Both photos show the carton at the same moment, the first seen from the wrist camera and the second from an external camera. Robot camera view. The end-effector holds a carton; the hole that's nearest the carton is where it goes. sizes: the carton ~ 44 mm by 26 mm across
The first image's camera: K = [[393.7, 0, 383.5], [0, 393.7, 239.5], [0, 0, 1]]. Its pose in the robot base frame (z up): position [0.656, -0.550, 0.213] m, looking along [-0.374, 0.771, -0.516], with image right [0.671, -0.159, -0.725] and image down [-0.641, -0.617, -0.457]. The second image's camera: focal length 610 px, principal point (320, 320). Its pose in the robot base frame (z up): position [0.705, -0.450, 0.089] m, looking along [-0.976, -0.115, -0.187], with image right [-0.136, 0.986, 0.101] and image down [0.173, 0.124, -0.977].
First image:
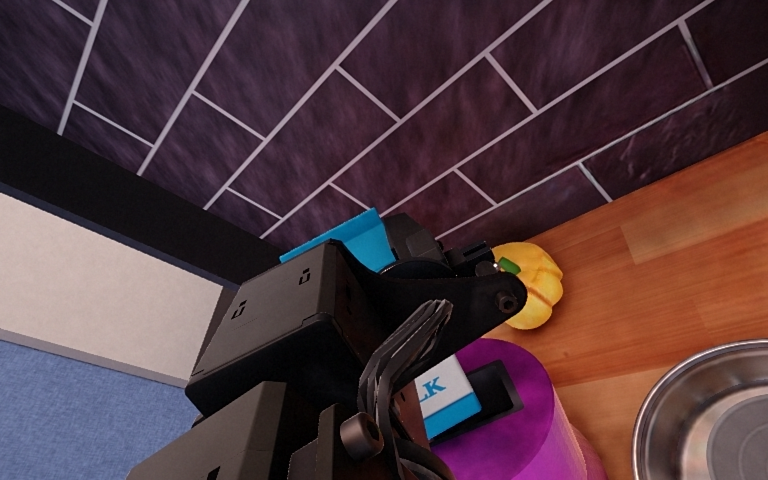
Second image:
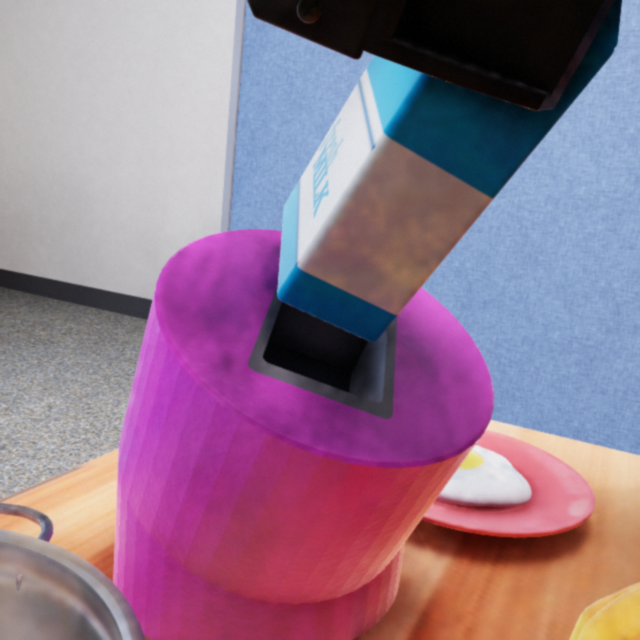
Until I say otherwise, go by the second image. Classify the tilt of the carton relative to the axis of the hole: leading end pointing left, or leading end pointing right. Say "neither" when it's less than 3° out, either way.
Left
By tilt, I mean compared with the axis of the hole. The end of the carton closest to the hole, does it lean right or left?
It leans left.
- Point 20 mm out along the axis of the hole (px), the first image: (440, 373)
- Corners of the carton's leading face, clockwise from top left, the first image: (382, 424), (464, 379), (484, 410), (389, 463)
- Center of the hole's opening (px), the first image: (458, 403)
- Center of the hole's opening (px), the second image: (334, 323)
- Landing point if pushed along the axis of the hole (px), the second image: (317, 287)
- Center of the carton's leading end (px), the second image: (324, 271)
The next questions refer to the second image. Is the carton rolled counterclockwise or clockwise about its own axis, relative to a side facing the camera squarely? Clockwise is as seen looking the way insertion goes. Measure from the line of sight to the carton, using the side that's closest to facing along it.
Counterclockwise
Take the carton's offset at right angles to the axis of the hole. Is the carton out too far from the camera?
Yes
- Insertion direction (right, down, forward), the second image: [-0.34, 0.77, 0.55]
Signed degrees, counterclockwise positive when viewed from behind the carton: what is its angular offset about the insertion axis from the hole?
+9
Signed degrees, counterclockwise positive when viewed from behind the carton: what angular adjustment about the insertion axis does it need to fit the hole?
-9
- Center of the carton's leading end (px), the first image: (429, 418)
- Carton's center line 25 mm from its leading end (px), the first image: (404, 372)
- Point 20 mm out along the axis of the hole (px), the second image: (366, 254)
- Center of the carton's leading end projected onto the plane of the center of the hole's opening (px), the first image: (434, 425)
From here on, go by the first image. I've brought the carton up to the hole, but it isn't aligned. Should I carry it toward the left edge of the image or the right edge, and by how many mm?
The right edge, 14.3 mm
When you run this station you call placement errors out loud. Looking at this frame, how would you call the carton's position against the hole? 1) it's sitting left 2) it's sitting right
1
